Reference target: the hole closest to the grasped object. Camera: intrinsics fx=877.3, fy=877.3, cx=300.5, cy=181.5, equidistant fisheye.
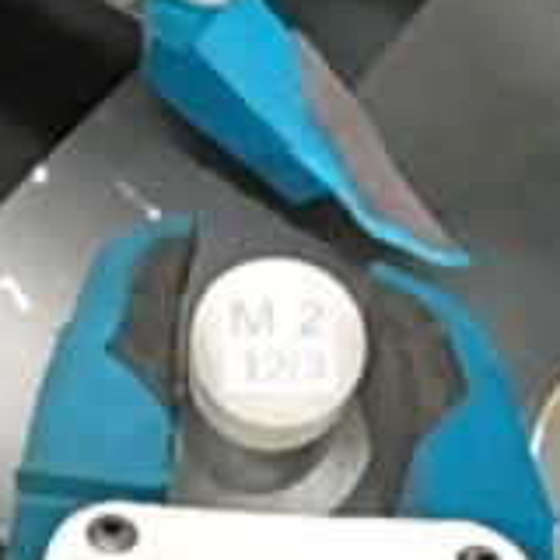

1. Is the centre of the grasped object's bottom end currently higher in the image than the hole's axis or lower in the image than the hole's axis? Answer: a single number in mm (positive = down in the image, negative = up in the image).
-11.2
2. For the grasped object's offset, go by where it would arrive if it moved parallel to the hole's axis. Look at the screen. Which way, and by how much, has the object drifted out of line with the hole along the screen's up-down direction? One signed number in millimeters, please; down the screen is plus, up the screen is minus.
-11.2 mm
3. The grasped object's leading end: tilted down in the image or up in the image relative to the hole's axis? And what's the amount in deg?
down, 9.9°
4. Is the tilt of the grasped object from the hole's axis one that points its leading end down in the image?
yes
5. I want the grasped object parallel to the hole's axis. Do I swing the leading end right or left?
left
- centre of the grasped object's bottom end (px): (271, 369)
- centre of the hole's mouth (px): (257, 415)
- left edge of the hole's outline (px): (177, 413)
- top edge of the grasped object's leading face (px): (270, 291)
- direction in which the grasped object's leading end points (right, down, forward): [-0.09, 0.44, 0.89]
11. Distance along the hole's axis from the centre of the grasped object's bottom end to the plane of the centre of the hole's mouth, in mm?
Hard to tell when looking along the axis: roughly 7 to 32 mm. A look from the side would settle it.
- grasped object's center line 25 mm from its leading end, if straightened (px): (296, 361)
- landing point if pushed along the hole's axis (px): (255, 374)
